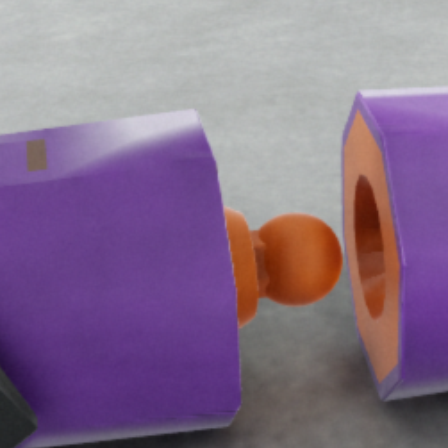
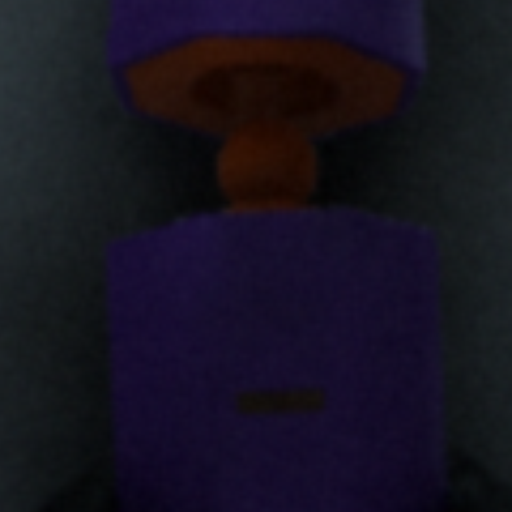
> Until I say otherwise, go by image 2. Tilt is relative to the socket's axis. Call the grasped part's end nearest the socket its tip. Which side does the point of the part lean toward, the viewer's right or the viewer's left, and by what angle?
The viewer's left, 3°
